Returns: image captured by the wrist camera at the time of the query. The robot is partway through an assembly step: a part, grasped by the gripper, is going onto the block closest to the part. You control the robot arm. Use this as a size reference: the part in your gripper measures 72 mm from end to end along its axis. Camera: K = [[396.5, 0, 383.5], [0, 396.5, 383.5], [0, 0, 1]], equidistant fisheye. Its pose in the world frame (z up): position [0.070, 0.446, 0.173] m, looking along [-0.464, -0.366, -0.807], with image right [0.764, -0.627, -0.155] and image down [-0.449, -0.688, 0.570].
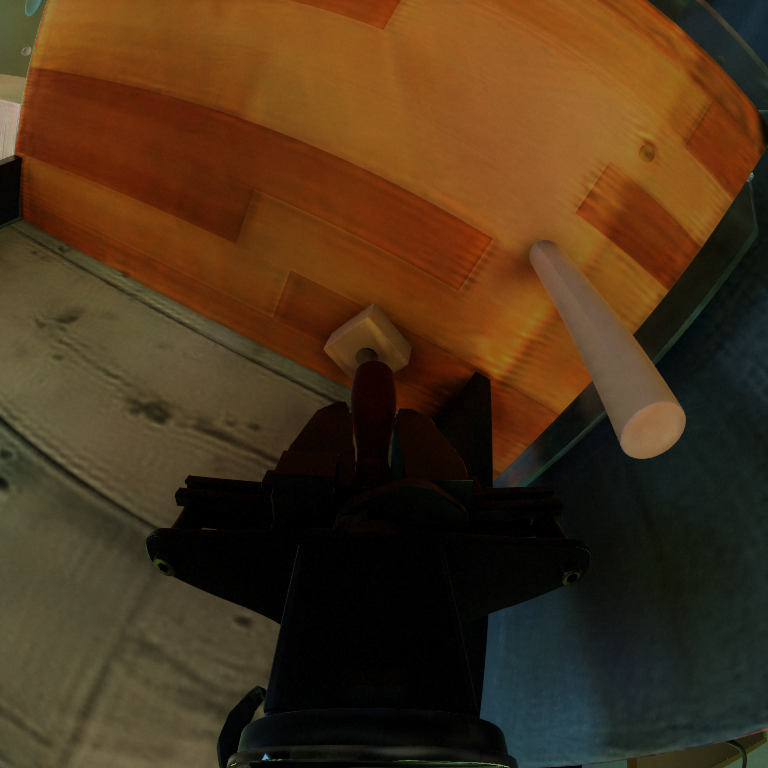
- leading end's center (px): (373, 376)
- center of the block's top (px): (365, 356)
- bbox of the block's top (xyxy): [321, 316, 409, 392]
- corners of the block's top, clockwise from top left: (321, 349), (367, 316), (409, 364), (362, 392)
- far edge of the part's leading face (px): (368, 392)
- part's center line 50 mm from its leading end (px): (372, 462)
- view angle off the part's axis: 34.9 degrees
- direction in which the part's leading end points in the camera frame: [-0.01, -0.59, 0.81]
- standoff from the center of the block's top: 16.2 mm
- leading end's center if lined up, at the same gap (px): (357, 375)
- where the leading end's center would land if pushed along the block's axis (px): (380, 357)
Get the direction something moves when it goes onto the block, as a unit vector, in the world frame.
[0.00, 0.00, -1.00]
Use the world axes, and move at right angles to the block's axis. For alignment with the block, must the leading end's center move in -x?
yes
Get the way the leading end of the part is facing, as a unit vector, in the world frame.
[-0.12, 0.11, -0.99]
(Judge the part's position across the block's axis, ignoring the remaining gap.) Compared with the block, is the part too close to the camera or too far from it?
Too close
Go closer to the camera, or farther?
Farther.
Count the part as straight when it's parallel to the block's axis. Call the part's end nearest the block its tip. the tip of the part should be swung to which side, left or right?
right
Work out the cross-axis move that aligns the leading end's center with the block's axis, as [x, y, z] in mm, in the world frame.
[-5.7, 4.3, 0.0]
